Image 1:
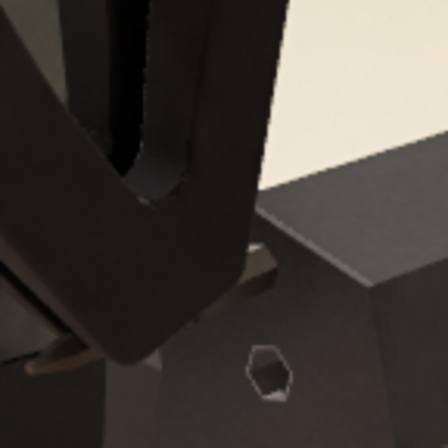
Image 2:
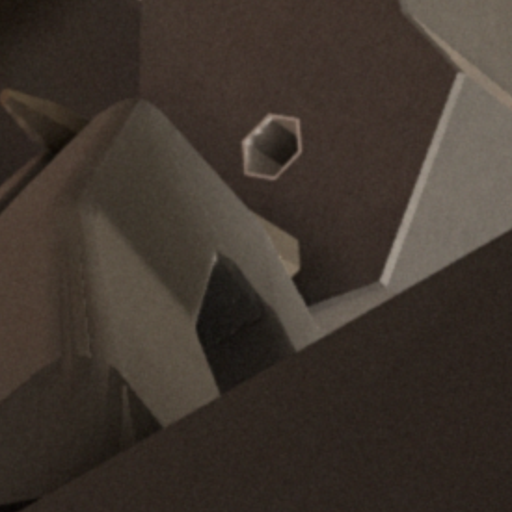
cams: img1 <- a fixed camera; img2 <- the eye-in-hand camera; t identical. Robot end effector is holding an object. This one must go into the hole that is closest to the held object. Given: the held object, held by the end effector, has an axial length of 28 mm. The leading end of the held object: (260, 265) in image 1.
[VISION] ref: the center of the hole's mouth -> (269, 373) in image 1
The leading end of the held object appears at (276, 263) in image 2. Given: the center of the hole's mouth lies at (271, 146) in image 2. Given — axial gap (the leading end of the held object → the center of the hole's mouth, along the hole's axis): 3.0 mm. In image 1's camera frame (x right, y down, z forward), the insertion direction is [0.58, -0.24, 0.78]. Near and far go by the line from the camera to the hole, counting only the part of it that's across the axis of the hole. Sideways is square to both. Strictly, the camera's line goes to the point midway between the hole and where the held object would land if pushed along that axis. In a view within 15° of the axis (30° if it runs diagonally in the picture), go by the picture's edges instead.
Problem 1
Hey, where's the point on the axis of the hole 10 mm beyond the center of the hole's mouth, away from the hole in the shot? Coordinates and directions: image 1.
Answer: (191, 403)
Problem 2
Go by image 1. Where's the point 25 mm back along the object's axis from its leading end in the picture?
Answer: (56, 357)
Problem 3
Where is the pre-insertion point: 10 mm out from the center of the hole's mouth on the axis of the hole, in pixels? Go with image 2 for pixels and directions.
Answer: (192, 93)
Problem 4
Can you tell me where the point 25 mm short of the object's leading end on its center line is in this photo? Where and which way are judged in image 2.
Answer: (36, 115)
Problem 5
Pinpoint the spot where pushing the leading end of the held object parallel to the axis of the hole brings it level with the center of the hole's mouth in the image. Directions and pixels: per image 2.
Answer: (300, 278)
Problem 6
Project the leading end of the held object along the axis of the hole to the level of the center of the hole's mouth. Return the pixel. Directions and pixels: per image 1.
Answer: (283, 257)
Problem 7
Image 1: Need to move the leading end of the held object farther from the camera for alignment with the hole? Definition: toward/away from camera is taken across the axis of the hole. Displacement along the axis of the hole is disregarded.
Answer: yes
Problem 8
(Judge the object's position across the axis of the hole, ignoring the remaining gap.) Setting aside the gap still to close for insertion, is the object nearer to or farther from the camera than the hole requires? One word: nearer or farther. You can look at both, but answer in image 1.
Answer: nearer
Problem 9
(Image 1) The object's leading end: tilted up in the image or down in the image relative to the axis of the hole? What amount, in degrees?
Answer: up, 4 deg
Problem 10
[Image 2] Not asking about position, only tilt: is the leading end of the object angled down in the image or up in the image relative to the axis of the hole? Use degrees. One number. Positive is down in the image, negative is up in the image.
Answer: 0
